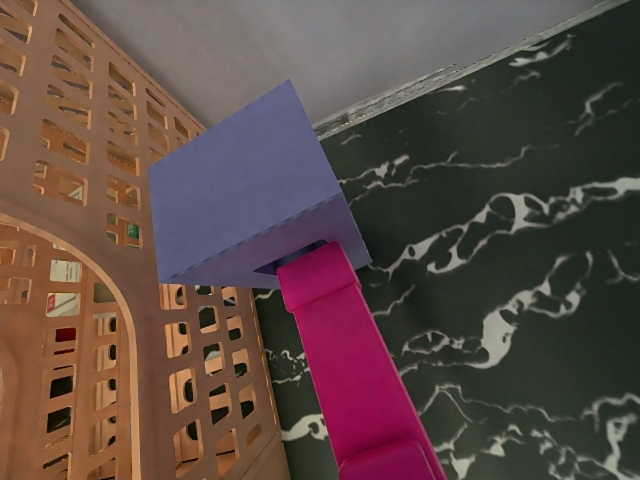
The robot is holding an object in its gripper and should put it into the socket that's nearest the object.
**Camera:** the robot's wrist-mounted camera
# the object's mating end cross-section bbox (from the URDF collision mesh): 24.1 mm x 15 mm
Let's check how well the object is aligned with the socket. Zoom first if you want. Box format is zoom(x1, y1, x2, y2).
zoom(140, 130, 490, 480)
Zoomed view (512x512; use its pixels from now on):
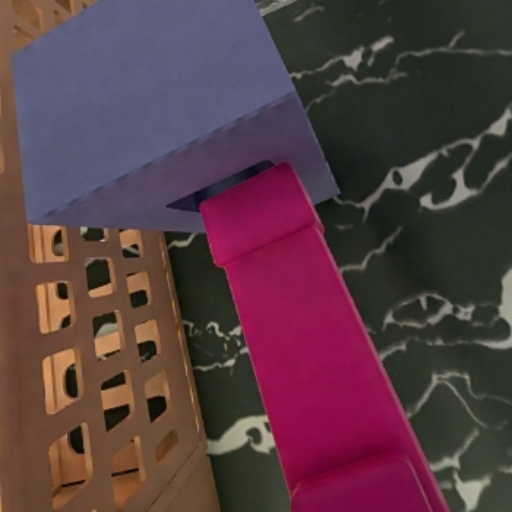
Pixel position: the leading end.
(251, 190)
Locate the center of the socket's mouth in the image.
(229, 189)
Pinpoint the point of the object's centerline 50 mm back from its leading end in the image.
(342, 435)
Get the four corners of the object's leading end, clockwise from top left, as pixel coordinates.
(195, 202), (286, 157), (301, 179), (223, 216)
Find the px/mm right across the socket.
4.0
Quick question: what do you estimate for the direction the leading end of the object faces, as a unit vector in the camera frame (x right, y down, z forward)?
[-0.33, -0.81, 0.48]
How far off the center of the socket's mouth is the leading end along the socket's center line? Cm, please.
0.21 cm
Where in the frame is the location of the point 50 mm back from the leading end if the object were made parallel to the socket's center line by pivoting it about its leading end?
(334, 419)
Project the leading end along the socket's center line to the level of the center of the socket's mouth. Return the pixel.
(249, 182)
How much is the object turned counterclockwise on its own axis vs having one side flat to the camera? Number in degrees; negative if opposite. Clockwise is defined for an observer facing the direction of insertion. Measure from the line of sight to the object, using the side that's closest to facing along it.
13
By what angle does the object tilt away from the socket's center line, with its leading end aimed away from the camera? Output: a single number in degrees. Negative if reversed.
9
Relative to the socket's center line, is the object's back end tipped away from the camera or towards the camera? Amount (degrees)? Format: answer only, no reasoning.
Towards, 9°
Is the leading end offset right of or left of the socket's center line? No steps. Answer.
Right
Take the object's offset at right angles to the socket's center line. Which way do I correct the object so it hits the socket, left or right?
left
